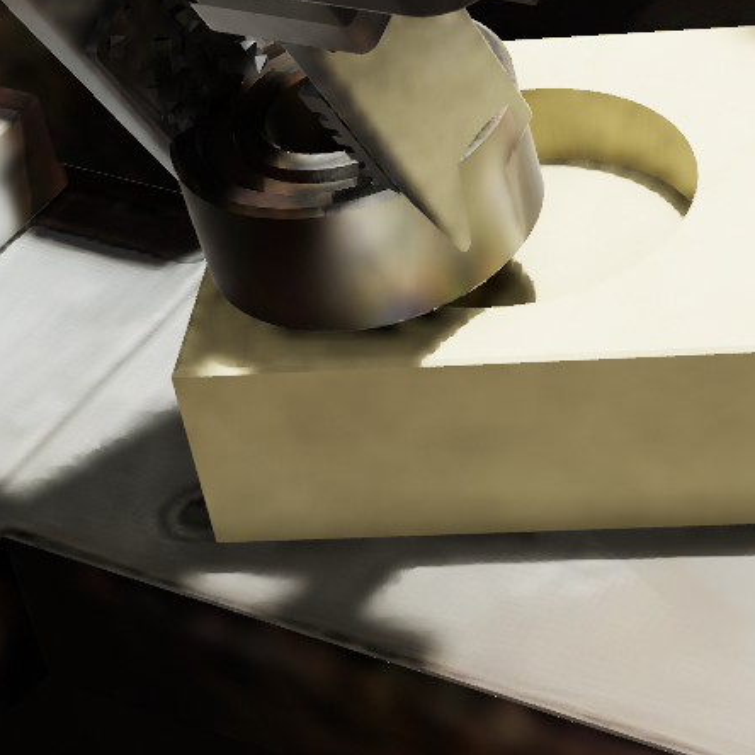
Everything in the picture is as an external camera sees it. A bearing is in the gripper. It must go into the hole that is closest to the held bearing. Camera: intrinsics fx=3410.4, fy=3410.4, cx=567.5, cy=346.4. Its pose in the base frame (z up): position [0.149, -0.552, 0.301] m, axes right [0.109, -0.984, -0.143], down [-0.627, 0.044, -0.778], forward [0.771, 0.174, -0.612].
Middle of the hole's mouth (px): (514,193)
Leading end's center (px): (376,224)
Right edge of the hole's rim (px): (695,156)
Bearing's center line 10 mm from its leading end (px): (360,169)
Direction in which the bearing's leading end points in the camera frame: [0.20, 0.76, 0.62]
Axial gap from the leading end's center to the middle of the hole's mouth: 0.003 m
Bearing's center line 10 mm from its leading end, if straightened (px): (364,168)
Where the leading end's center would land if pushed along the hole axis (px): (380,241)
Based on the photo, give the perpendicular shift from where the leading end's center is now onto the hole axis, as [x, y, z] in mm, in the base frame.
[10.1, -18.6, 0.0]
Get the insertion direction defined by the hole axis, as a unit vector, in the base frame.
[0.00, 0.00, -1.00]
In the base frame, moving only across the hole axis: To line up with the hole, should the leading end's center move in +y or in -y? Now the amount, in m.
0.019 m -y
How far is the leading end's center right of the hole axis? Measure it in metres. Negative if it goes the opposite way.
-0.021
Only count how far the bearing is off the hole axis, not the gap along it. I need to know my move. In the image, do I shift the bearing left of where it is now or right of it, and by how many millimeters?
Right of it, 21 mm
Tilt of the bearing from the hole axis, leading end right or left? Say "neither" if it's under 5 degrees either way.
neither
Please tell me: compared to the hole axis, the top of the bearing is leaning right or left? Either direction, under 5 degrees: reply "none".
none
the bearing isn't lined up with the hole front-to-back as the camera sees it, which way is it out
forward, toward the camera
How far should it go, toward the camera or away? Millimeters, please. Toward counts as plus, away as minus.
-5 mm
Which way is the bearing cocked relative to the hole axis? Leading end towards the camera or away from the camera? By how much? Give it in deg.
1 degree away
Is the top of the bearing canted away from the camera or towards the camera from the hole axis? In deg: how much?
1 degree towards
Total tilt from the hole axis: 4 degrees
